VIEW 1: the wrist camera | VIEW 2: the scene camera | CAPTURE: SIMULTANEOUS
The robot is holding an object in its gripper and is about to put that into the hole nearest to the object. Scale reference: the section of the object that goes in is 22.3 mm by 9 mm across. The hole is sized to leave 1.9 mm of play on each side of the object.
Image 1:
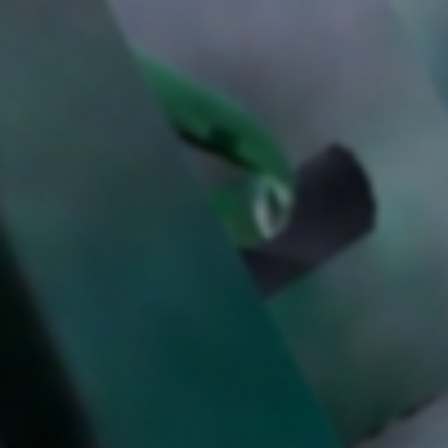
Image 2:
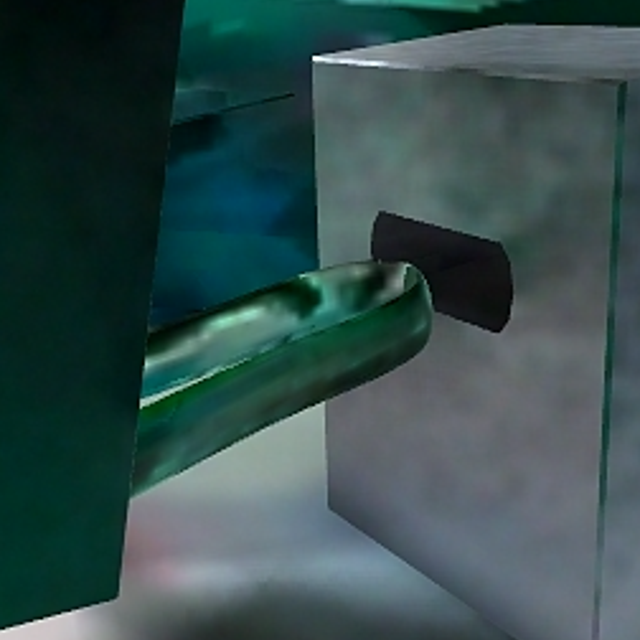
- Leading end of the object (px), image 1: x=265, y=208
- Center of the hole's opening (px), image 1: x=283, y=233
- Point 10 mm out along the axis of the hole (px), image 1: x=235, y=220
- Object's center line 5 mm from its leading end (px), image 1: x=240, y=198
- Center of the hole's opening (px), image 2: x=435, y=269
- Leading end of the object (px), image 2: x=416, y=291
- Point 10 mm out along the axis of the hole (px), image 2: x=382, y=285
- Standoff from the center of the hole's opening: 3.1 mm
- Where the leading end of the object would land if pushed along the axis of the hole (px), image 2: x=432, y=286
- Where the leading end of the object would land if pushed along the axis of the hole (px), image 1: x=279, y=212

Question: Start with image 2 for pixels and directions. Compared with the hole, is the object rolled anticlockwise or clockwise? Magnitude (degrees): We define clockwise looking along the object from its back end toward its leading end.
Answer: 0°

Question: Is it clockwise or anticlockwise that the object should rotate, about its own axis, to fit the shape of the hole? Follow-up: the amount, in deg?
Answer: 0°

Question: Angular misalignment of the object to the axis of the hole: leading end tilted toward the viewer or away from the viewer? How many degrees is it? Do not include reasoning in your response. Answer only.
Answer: Toward, 3°

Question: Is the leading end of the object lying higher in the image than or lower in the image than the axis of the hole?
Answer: Lower

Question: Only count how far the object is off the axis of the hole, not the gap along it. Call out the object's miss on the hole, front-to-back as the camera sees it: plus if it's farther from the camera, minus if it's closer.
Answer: +1.8 mm

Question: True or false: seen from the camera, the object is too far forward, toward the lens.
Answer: False

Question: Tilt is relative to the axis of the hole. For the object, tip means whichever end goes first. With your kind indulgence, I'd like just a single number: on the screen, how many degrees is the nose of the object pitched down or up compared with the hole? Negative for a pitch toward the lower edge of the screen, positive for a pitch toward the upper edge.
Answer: +4°

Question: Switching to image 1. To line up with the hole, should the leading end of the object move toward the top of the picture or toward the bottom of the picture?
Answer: Down
